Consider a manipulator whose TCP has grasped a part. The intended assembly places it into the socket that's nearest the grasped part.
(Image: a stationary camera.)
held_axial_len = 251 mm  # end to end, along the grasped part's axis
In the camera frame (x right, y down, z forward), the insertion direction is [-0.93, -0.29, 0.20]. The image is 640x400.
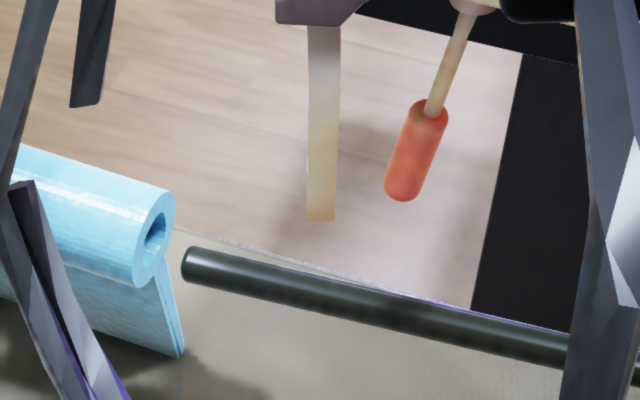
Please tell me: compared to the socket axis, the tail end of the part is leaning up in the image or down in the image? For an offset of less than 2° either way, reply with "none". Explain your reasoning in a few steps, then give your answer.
Leading end at x=183, y=262
50 mm back along its center line: x=400, y=313
If it were straight, that would be at x=394, y=331
The difference has a component of 19.6 px up in the image
At about 4.59 px/mm, that's 19.6 / 4.59 = 4.3 mm
Its tail end leans asin(4.3 / 50) = 5° that way, so its leading end points down in the image
Answer: up
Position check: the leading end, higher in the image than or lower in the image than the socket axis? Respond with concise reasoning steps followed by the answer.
Leading end at x=183, y=262, socket at x=154, y=239
Gap along the axis ≈ 7.1 mm
Pushed straight in, it lands at x=154, y=252
Its miss has a component of 12.1 px down in the image
Scale that way ≈ 4.46 px/mm
Offset = 12.1 / 4.46 = 2.7 mm
Answer: lower
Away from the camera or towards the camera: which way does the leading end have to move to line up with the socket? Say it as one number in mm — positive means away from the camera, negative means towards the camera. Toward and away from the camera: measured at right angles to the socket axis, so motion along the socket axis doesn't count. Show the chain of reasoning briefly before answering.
Leading end at x=183, y=262, socket at x=154, y=239
Gap along the axis ≈ 7.1 mm
Pushed straight in, it lands at x=154, y=252
Its miss has a component of 4.9 px away from the camera
Scale that way ≈ 1.35 px/mm
Offset = 4.9 / 1.35 = 3.6 mm
Answer: -3.6
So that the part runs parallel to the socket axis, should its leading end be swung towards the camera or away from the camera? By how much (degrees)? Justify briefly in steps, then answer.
If it were straight, the part would be seen about 74° from end-on
It's seen about 77° from end-on
Its tail end leans 77 - 74 = 3° away from the camera, so its leading end points towards the camera
Answer: away, 3°
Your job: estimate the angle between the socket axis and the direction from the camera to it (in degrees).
72°
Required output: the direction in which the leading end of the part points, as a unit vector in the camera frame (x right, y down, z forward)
[-0.97, -0.22, 0.14]
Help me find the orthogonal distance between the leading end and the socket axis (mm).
4.5 mm
